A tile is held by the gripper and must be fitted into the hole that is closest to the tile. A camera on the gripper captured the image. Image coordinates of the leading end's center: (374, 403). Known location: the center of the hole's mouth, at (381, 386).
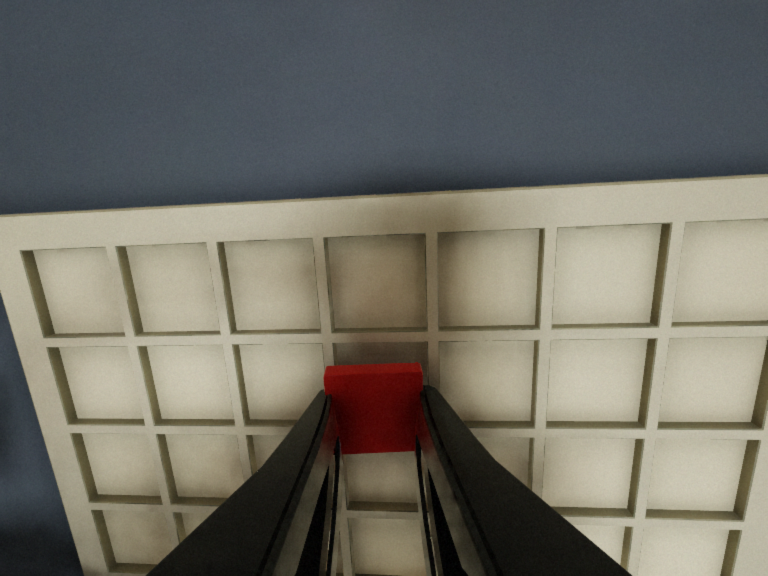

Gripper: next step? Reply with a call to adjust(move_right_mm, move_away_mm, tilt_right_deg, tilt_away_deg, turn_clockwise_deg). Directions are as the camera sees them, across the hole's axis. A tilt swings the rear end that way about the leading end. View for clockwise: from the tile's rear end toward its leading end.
adjust(1.1, -2.8, -8, -4, -2)
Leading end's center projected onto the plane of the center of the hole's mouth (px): (376, 393)
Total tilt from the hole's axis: 9°
